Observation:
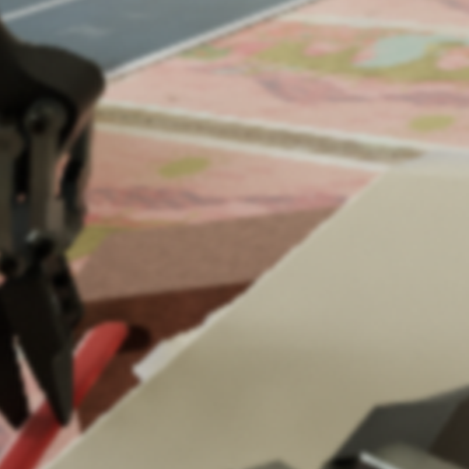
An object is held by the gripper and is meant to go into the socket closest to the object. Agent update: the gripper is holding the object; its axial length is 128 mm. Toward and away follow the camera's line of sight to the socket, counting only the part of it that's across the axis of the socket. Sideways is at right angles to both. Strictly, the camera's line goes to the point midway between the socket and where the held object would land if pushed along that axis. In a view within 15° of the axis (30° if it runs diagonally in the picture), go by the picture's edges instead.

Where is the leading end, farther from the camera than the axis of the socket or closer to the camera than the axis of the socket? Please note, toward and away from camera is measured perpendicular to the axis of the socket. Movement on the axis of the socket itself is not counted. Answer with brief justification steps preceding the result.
Leading end at (113, 325), socket at (125, 339)
Gap along the axis ≈ 10.4 mm
Pushed straight in, it lands at (122, 311)
Its miss has a component of 23.6 px closer to the camera
Scale that way ≈ 2.4 px/mm
Offset = 23.6 / 2.4 = 9.8 mm
Final answer: Closer
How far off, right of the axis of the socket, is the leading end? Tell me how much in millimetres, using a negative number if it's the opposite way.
-6.7
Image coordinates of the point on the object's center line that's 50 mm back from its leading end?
(60, 400)
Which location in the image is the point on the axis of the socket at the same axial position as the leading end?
(116, 353)
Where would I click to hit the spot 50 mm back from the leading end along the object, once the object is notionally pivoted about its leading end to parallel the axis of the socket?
(63, 400)
